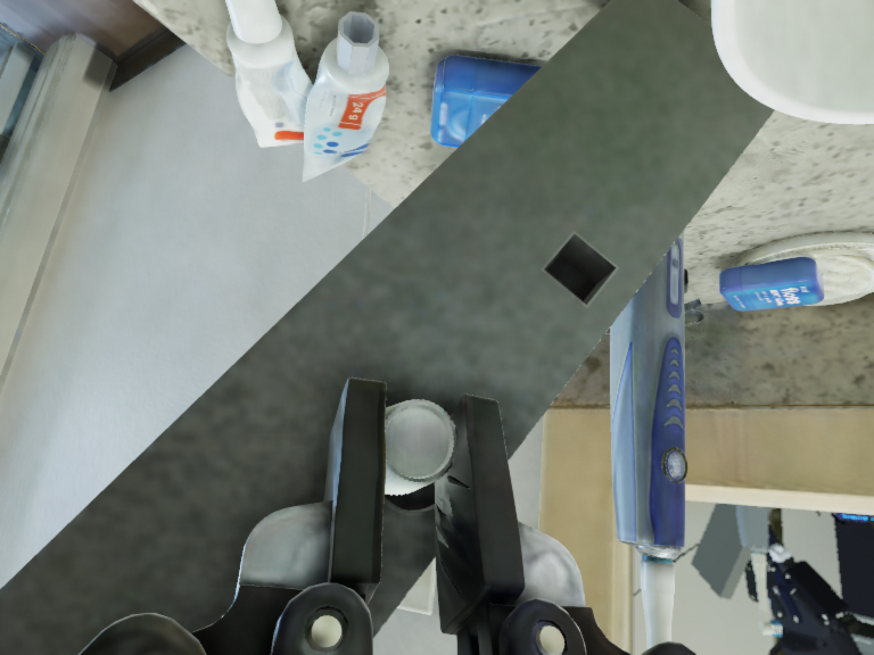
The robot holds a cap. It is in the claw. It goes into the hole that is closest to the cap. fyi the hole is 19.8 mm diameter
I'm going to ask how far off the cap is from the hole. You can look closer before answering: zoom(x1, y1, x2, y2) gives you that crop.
zoom(280, 340, 500, 560)
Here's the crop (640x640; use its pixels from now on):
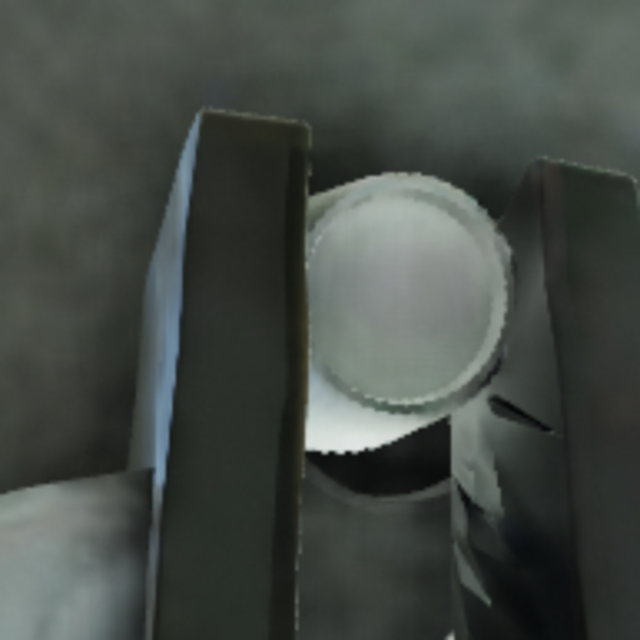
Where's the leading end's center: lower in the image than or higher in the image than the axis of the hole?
higher
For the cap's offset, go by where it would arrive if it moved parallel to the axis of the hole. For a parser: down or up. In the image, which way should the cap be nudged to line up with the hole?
down
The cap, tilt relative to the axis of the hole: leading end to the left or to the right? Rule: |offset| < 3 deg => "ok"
left
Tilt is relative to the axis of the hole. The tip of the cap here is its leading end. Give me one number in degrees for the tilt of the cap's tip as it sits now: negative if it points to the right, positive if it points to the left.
+7.1°
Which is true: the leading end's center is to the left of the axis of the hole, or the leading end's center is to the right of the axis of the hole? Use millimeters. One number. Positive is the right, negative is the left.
-5
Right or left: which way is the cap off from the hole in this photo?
It's off to the left.
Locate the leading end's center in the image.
(341, 320)
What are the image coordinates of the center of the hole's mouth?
(405, 362)
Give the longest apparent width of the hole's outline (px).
271
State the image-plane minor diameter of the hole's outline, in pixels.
259
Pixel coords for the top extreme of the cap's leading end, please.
(343, 192)
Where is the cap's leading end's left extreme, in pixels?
(212, 317)
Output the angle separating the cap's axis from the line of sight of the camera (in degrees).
12.5
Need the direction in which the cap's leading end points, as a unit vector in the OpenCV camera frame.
[-0.28, 0.27, 0.92]
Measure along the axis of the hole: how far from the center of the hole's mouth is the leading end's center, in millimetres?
Unclear from nearly end-on: probably 0 to 6 mm. A side view would settle it.
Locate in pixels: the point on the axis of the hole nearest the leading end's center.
(407, 362)
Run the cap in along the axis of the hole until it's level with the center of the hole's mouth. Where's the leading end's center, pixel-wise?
(339, 321)
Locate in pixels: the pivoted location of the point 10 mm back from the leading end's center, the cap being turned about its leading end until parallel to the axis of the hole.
(353, 309)
